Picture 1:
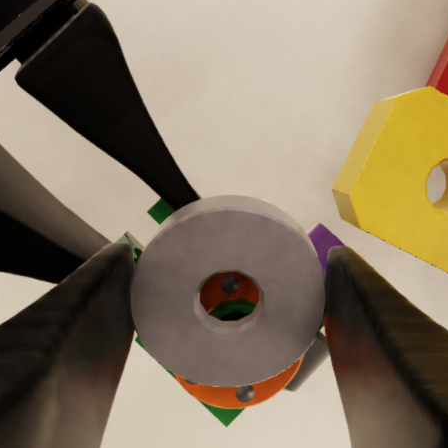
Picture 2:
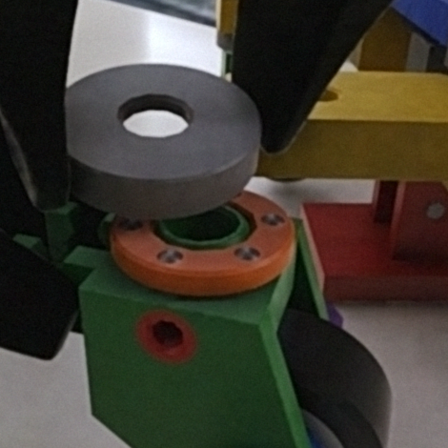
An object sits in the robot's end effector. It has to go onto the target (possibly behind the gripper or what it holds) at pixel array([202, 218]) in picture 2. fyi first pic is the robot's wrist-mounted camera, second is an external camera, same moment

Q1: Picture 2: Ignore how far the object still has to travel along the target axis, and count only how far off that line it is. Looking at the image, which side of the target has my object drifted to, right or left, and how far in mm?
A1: Left, 10.4 mm

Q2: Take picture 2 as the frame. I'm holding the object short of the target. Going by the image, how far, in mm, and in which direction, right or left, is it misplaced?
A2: 10.4 mm, left

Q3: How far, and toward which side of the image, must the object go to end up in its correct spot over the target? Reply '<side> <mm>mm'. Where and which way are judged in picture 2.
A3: right 10.4mm

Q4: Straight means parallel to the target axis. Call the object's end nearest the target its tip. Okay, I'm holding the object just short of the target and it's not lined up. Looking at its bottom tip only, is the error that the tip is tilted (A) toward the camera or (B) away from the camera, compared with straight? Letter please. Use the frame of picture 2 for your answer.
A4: B

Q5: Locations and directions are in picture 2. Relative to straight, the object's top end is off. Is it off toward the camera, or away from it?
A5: toward

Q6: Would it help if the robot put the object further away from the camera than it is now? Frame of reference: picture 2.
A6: No

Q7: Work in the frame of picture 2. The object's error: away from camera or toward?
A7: Away from the camera.

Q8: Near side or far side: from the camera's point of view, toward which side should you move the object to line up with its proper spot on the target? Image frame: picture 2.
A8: Near side
